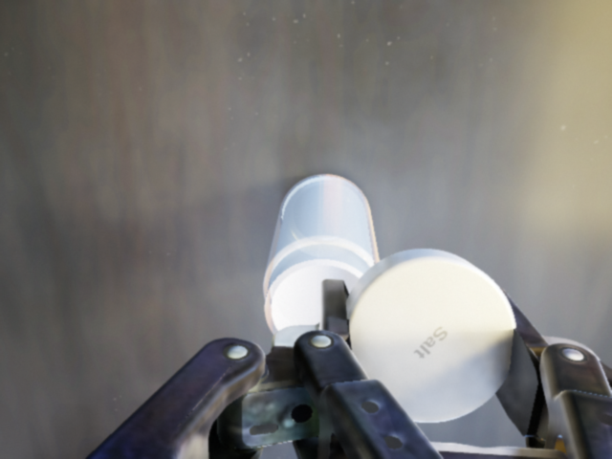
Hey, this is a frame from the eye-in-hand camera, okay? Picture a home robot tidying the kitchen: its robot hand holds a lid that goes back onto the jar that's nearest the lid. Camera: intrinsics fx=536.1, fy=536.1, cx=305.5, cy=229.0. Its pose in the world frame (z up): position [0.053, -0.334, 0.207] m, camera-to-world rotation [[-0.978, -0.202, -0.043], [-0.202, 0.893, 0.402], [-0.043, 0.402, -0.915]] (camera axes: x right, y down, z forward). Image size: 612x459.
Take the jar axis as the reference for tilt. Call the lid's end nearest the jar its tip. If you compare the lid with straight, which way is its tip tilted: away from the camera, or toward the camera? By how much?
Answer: Away from the camera, 16 degrees
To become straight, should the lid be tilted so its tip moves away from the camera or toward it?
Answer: It should be tilted so its tip moves toward the camera.
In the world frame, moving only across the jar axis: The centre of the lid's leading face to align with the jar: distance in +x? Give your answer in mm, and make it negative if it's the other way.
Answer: +24.5
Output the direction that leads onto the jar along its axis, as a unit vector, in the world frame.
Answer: [0.00, 0.00, -1.00]
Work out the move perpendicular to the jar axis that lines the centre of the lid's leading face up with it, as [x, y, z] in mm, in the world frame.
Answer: [24.5, 18.1, 0.0]
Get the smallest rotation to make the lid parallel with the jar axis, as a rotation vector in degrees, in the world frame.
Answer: [-16, -1, 0]
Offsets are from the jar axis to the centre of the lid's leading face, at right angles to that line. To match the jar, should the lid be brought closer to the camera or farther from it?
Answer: Farther
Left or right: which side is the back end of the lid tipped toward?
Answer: Right
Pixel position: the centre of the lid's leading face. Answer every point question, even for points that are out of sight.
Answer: (420, 326)
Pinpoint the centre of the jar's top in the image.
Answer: (322, 293)
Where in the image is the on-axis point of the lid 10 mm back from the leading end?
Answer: (428, 338)
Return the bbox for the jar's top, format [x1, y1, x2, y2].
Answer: [264, 240, 382, 342]
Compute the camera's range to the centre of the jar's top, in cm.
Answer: 19.2 cm
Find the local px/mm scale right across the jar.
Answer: 2.8
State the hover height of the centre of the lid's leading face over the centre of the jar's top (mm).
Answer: 38.4 mm
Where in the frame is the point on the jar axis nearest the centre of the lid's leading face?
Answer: (321, 361)
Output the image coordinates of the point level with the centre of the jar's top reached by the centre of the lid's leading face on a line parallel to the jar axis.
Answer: (403, 263)
